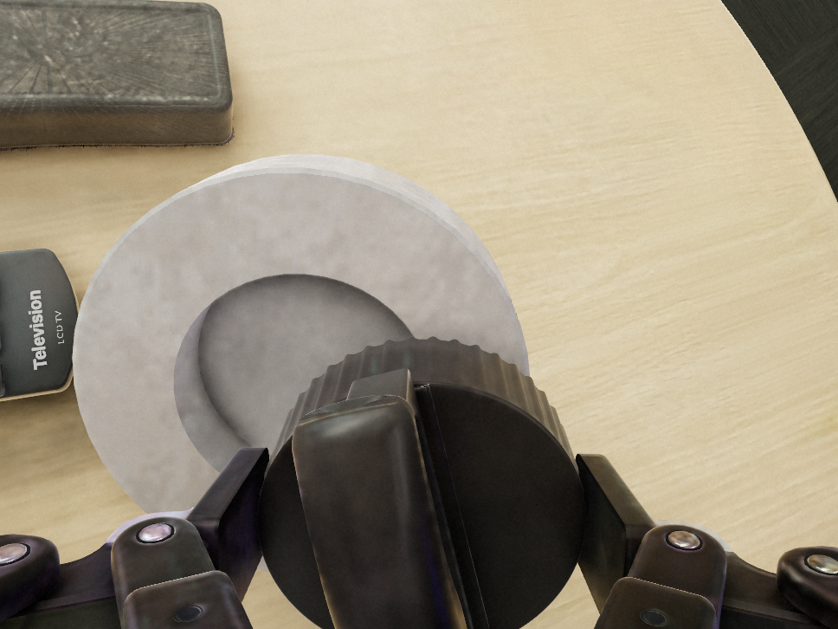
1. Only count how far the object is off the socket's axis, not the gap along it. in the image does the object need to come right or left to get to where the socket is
left

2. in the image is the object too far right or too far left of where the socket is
too far right
